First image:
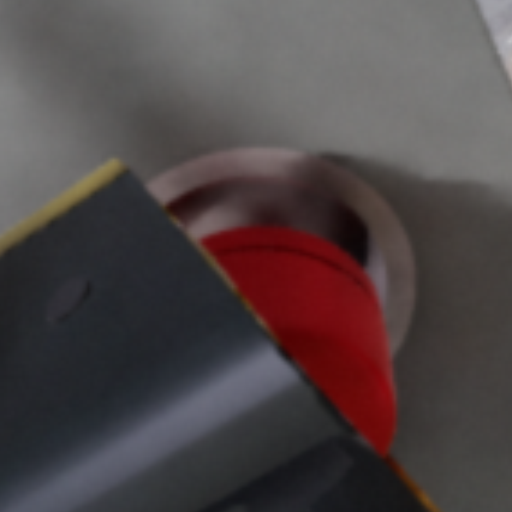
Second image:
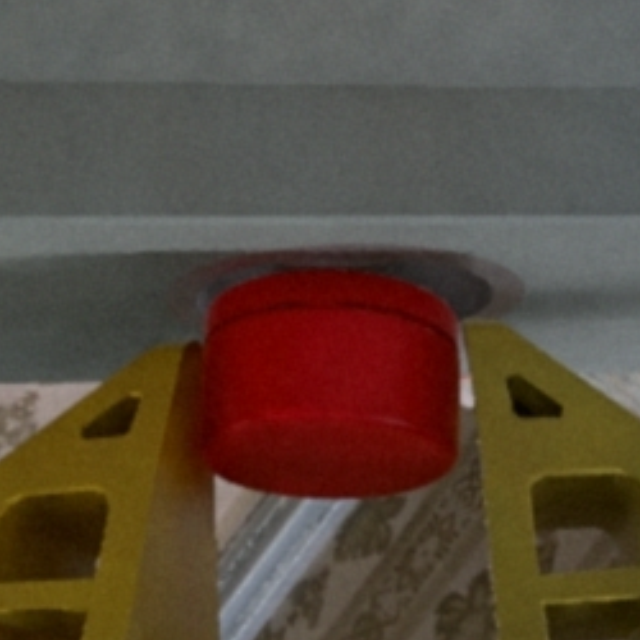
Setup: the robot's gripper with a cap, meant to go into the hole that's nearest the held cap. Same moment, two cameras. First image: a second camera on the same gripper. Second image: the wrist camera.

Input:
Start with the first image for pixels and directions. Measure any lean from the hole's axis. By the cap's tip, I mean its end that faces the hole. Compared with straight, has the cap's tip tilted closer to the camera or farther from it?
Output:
Closer to the camera.
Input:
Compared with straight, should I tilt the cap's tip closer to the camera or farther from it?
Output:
Farther from the camera.
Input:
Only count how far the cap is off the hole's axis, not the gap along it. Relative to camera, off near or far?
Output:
Far
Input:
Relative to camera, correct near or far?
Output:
Near
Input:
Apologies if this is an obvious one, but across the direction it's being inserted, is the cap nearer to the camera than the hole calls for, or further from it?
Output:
further
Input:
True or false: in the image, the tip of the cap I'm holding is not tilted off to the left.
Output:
True
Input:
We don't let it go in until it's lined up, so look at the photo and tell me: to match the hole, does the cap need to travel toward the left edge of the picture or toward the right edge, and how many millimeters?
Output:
Toward the left edge, 0.8 mm
